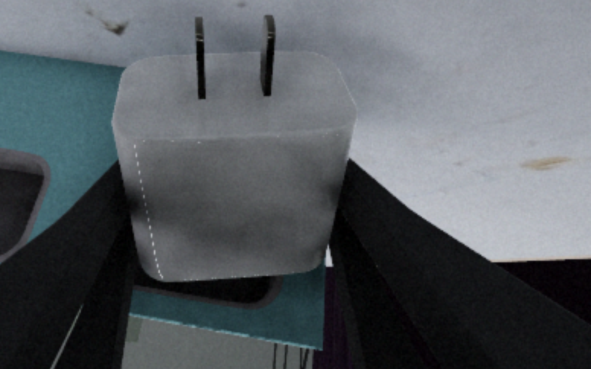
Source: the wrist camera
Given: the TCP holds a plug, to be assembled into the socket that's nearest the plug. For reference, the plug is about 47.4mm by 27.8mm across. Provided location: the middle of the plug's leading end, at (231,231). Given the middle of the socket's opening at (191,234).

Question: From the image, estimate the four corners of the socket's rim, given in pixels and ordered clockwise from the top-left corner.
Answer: (121,170), (282,195), (273,309), (90,277)

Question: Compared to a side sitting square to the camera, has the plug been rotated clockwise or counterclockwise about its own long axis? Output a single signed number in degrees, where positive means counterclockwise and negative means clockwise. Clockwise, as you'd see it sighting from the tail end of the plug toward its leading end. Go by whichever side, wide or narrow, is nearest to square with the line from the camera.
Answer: +5

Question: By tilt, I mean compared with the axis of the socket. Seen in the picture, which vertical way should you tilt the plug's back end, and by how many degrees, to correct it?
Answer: Down, 23°

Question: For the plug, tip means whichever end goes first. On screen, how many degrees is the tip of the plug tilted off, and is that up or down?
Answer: 23°, down

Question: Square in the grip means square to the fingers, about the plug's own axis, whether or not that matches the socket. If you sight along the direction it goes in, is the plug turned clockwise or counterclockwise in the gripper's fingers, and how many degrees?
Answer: Counterclockwise, 3 degrees

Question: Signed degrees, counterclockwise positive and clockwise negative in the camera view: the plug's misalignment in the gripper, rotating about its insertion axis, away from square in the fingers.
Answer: 3°

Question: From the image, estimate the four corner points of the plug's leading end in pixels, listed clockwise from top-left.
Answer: (147,194), (306,185), (331,274), (138,288)

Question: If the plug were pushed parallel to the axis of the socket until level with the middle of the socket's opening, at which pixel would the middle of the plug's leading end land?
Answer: (231,236)

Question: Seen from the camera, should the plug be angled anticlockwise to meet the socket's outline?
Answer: No

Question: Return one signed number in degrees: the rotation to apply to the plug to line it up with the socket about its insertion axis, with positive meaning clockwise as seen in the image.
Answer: 13

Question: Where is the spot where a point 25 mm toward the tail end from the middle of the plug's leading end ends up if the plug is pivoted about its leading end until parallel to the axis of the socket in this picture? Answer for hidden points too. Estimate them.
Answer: (233,208)

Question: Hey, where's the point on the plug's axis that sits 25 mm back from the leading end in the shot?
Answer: (232,167)

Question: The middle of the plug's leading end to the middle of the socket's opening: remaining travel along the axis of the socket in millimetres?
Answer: Unclear when looking along the axis: roughly 0 to 9 mm. A look from the side would help.
